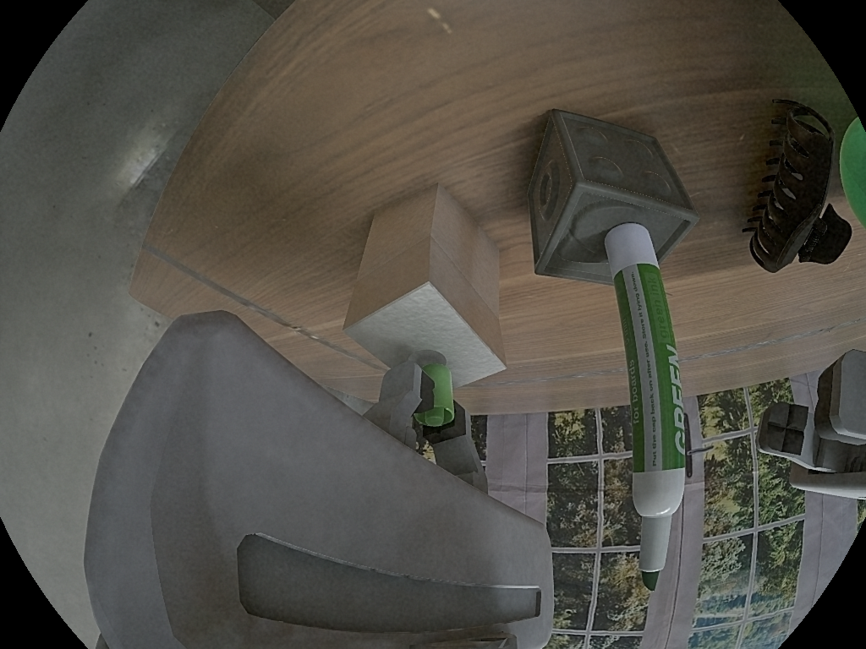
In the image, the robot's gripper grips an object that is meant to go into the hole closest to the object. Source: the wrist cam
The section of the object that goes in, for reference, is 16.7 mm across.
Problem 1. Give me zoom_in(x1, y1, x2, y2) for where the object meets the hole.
zoom_in(370, 310, 510, 450)
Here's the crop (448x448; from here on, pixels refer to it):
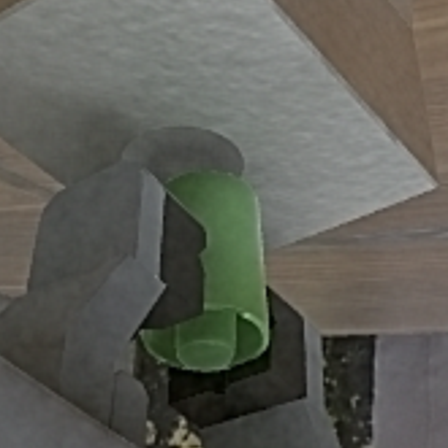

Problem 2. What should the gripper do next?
Tilt the object's tail end 4° farther from the camera, pivoting on its leading end. Move the object 3.7 mm left and 4.5 mm closer to the camera. Then guide it straight in.

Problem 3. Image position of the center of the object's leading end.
[206, 203]

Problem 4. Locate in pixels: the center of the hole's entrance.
[182, 164]

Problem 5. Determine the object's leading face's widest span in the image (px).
104

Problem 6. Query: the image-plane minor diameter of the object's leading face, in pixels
65

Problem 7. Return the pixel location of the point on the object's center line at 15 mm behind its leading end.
[205, 285]

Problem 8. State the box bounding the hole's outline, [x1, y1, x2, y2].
[121, 125, 243, 200]

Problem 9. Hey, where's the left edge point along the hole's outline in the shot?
[120, 163]

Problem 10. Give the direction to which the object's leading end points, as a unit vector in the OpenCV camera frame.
[0.01, -0.67, 0.74]

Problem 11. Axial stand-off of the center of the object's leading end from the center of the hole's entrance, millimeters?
3.8 mm

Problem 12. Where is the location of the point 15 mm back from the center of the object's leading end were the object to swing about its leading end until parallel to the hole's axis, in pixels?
[205, 289]

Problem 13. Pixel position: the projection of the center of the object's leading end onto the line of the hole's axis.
[181, 185]

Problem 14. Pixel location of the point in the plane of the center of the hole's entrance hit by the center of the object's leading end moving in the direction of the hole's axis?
[206, 183]
